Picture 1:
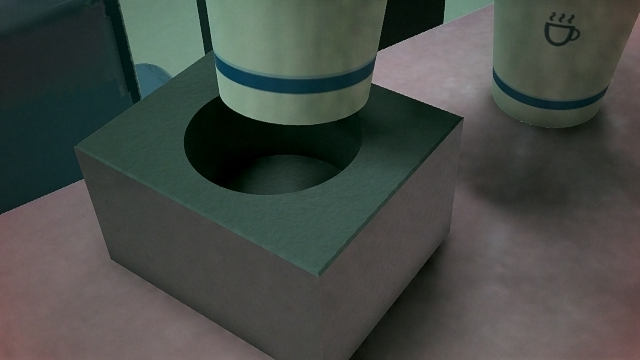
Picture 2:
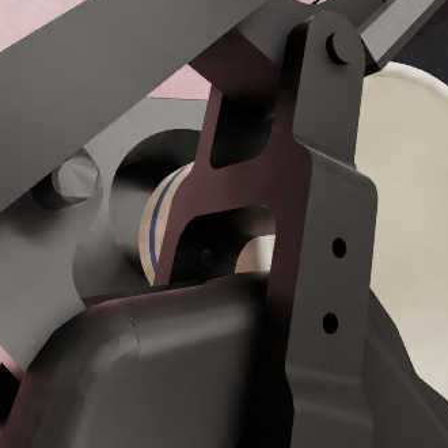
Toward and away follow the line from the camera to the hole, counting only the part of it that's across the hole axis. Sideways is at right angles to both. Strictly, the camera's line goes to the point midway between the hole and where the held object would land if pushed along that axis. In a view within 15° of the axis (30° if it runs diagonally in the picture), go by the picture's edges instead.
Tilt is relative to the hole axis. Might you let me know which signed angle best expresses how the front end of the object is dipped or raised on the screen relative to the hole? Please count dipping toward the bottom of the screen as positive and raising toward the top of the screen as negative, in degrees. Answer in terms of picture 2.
-11°

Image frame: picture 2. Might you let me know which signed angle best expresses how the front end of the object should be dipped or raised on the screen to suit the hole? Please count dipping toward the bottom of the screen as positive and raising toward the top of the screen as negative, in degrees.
+11°

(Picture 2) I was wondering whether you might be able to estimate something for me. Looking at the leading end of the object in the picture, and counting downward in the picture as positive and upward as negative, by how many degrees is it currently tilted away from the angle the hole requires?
-11°

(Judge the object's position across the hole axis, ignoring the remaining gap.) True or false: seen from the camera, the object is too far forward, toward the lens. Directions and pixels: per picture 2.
True

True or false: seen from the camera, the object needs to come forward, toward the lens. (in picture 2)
False

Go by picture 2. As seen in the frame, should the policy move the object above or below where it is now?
Above
